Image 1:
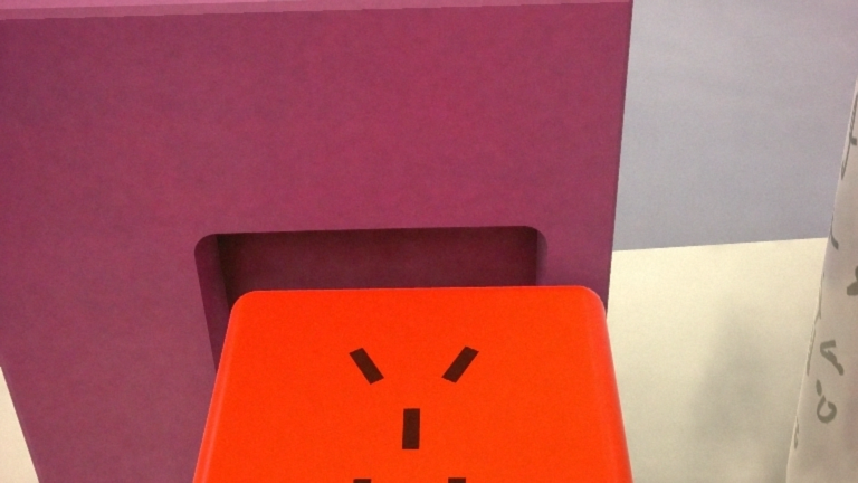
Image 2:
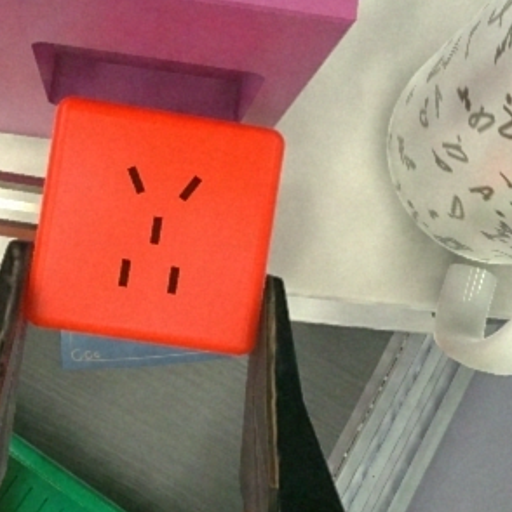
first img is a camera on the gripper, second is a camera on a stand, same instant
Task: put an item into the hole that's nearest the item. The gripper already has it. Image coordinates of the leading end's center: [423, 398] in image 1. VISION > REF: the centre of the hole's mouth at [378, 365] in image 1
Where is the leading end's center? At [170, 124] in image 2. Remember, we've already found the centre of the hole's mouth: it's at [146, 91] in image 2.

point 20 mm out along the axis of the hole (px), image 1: [374, 441]
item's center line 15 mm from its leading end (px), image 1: [421, 465]
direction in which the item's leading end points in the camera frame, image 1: [0.01, -0.65, 0.76]
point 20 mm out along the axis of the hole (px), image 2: [137, 157]
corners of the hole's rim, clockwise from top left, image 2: [29, 39], [268, 74], [235, 131], [49, 105]
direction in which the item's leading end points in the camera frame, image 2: [0.15, -0.99, 0.02]
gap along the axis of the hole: 8.6 mm
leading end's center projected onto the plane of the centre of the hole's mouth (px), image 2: [174, 96]
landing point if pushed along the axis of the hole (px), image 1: [423, 367]
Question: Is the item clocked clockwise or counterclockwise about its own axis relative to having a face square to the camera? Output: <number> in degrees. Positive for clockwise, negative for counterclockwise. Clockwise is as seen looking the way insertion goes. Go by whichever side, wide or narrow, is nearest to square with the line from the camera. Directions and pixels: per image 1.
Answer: -2.9
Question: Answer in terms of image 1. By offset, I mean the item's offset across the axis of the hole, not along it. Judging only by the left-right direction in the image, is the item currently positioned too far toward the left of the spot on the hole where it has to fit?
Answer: No
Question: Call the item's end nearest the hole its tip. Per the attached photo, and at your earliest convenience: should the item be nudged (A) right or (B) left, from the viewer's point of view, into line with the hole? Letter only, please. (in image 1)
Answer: B
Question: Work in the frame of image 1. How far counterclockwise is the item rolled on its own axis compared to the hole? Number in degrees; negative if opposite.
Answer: 0.3
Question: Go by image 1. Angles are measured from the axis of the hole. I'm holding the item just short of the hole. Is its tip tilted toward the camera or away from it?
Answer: Toward the camera.
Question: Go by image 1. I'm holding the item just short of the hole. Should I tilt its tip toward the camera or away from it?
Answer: Away from the camera.
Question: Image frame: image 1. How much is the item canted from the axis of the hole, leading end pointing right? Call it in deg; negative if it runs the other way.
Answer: 0.7
